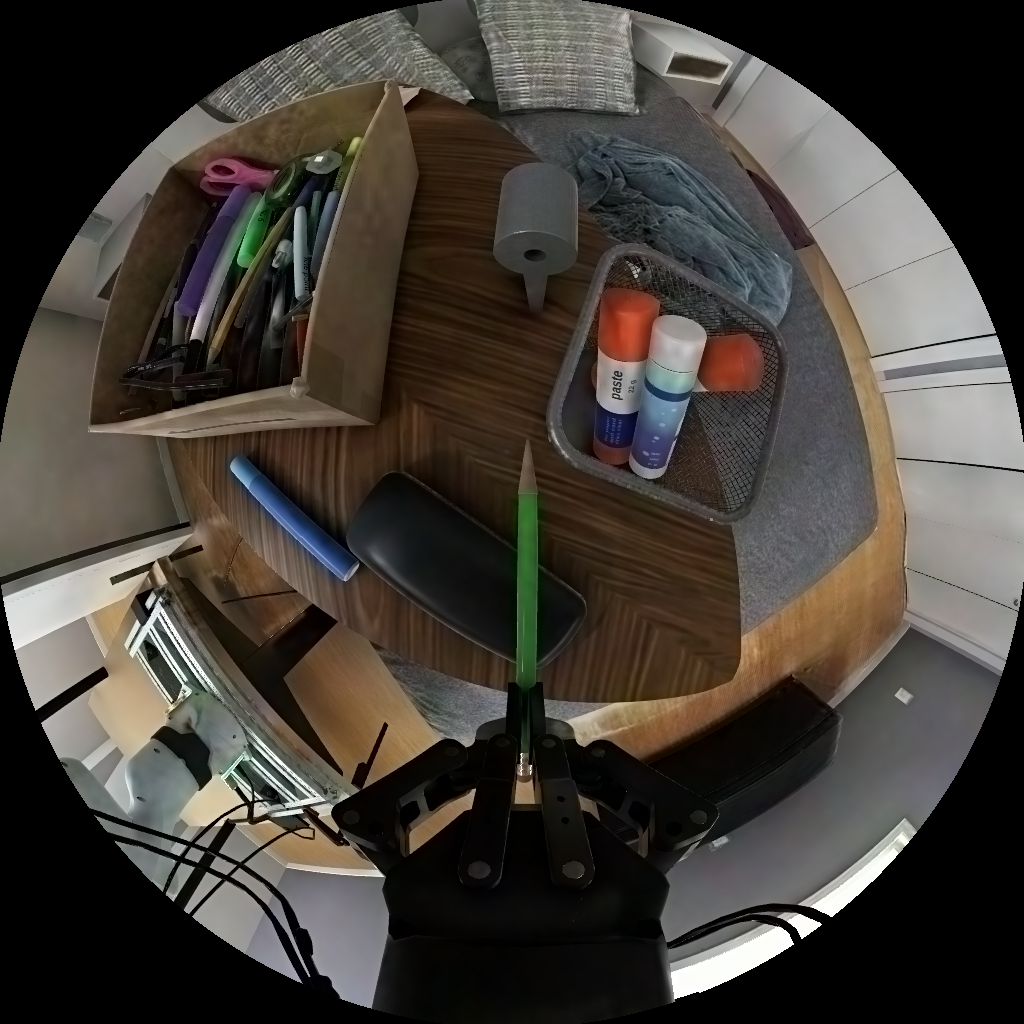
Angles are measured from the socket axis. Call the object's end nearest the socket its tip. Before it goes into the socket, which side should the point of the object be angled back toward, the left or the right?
It should be angled back toward the right.

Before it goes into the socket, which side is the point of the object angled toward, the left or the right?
It's angled toward the left.

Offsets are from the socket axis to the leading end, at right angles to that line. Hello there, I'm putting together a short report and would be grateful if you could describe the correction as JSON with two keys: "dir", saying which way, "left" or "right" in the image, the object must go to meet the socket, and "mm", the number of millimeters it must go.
{"dir": "left", "mm": 2.6}

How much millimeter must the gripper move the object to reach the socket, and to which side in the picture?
2.6 mm to the left

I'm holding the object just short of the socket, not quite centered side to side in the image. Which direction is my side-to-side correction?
Leftward.

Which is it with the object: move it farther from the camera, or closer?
Move it closer to the camera, 4.1 mm.

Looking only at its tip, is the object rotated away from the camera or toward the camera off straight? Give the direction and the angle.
Away from the camera, 6.6°

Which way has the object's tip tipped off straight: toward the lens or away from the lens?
Away from the lens, by 6.6°.
